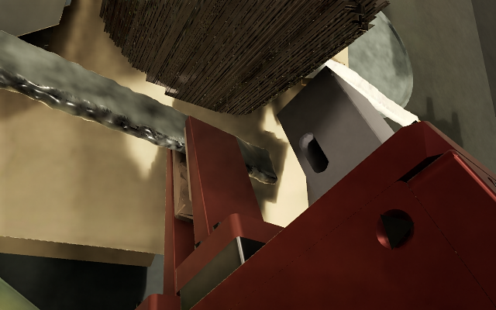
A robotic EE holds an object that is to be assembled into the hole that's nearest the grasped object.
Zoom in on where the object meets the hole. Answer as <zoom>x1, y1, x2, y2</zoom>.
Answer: <zoom>80, 0, 370, 290</zoom>
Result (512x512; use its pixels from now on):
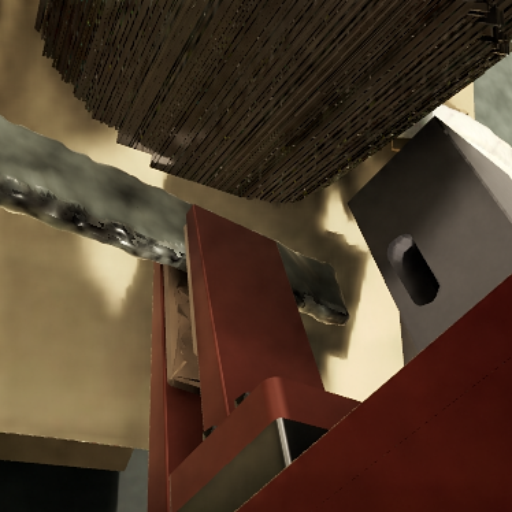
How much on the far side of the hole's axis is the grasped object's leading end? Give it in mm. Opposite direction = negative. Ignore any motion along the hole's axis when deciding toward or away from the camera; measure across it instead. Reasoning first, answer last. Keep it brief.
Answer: Leading end at (338, 297), hole at (411, 269)
Gap along the axis ≈ 4.9 mm
Pushed straight in, it lands at (349, 301)
Its miss has a component of 42.8 px further from the camera
Scale that way ≈ 2.63 px/mm
Offset = 42.8 / 2.63 = 16.3 mm
=> 16.3
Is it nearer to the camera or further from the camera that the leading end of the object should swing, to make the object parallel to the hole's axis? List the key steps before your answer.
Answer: If it were straight, the object would be seen about 47° from end-on
It's seen about 53° from end-on
Its back end leans 53 - 47 = 6° further from the camera, so its leading end points nearer to the camera
=> Further
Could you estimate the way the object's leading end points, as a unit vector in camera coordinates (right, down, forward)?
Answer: [0.78, 0.33, 0.53]
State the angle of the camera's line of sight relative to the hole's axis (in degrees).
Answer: 42
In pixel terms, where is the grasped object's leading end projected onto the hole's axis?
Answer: (400, 263)
